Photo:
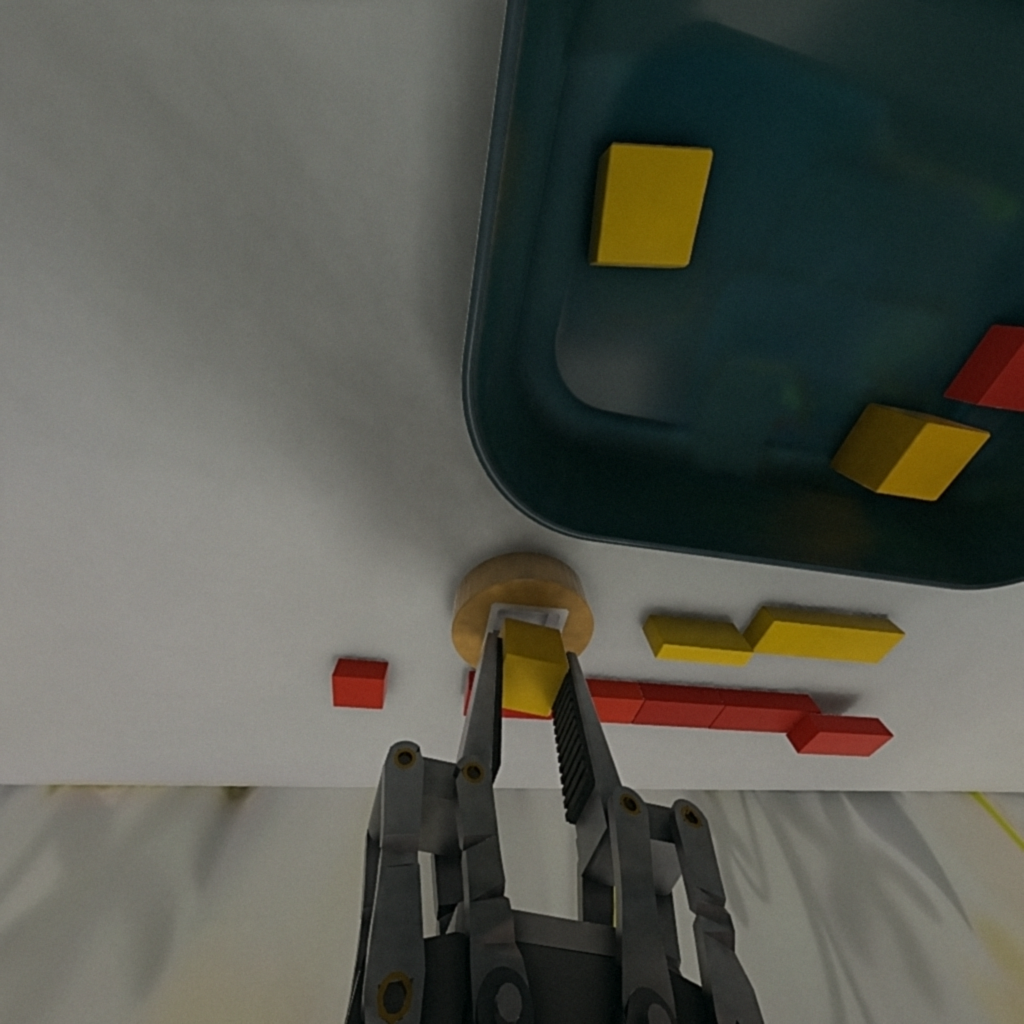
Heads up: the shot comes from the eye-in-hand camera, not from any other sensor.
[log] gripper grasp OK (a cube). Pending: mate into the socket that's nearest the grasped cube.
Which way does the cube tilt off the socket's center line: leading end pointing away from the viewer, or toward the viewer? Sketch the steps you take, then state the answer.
If it were straight, the cube would be seen about 51° from end-on
It's seen about 39° from end-on
Its back end leans 51 - 39 = 12° toward the viewer, so its leading end points away from the viewer
So: Away
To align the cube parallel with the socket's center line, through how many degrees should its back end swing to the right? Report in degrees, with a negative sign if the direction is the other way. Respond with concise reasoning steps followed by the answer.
Leading end at [524, 646]
20 mm back along its center line: [527, 675]
If it were straight, that would be at [528, 682]
The difference has a component of 0.3 px to the left
At about 2.2 px/mm, that's 0.3 / 2.2 = 0.1 mm
Its back end leans asin(0.1 / 20) = 0° that way
So: 0
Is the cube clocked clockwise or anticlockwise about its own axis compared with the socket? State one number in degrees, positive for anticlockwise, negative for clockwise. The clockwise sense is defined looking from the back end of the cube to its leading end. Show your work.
Across its leading end, its midline runs from [496, 640] to [551, 652]
Matched to the socket, that would run from [495, 643] to [552, 650]
So it's rolled about 6° clockwise
So: -6
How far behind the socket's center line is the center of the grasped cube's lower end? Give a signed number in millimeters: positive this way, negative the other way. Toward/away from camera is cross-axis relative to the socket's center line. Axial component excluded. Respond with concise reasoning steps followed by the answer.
Leading end at [524, 646], socket at [523, 634]
Gap along the axis ≈ 6.0 mm
Pushed straight in, it lands at [523, 637]
Its miss has a component of 2.9 px away from the viewer
Scale that way ≈ 1.34 px/mm
Offset = 2.9 / 1.34 = 2.2 mm
So: 2.2
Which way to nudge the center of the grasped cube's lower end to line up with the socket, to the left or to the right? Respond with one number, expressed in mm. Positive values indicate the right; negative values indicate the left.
0.2
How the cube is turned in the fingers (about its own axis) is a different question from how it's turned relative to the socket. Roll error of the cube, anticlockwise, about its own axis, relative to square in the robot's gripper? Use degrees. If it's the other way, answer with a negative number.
0
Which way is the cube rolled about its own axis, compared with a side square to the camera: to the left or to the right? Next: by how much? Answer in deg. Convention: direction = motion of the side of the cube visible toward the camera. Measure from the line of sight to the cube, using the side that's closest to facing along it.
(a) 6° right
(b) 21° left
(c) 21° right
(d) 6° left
c
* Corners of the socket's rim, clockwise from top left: [498, 608], [561, 614], [546, 657], [487, 653]
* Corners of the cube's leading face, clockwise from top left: [504, 615], [561, 628], [542, 675], [488, 664]
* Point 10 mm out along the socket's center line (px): [525, 650]
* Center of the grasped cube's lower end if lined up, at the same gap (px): [524, 643]
